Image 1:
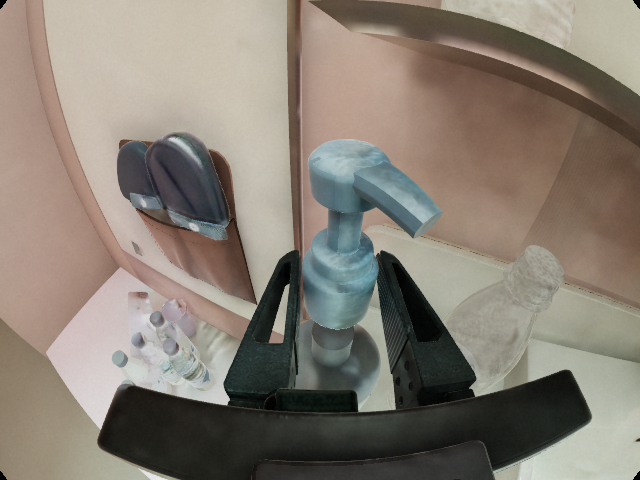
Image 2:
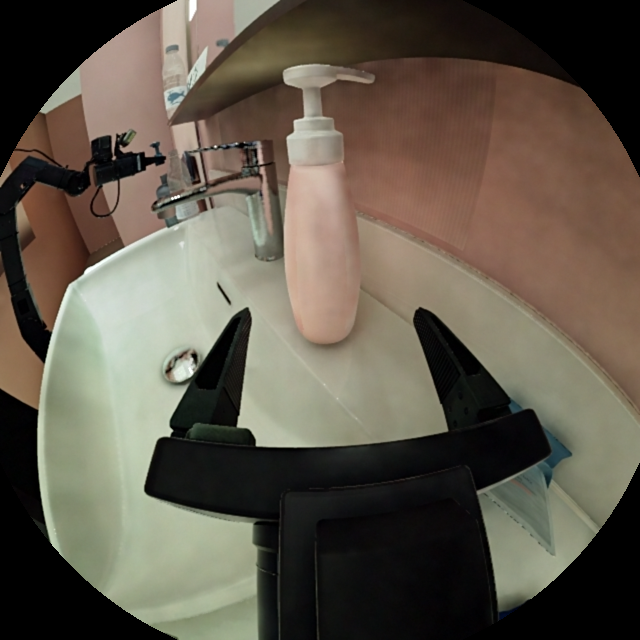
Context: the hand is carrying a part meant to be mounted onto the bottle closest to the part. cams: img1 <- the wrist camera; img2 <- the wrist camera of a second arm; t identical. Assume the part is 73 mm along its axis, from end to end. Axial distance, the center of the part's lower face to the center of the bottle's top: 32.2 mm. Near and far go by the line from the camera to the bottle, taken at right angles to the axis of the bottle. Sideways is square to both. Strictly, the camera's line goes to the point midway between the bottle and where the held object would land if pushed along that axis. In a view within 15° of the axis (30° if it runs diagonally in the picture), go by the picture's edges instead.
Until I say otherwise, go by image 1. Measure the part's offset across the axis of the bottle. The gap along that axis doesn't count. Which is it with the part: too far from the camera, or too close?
Too close to the camera, 2 mm.
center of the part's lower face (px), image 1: (336, 301)
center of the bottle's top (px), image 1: (333, 331)
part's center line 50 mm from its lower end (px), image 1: (345, 212)
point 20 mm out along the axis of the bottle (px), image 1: (335, 312)
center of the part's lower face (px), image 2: (160, 164)
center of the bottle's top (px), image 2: (163, 174)
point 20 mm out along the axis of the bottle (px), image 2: (161, 168)
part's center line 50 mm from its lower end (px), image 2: (156, 149)
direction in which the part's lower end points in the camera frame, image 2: [0.03, 0.70, 0.71]
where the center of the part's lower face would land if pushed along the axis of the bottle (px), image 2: (162, 174)
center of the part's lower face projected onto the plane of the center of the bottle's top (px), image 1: (332, 333)
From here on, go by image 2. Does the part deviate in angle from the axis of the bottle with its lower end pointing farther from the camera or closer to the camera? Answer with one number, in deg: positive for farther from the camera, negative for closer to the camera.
-0.3
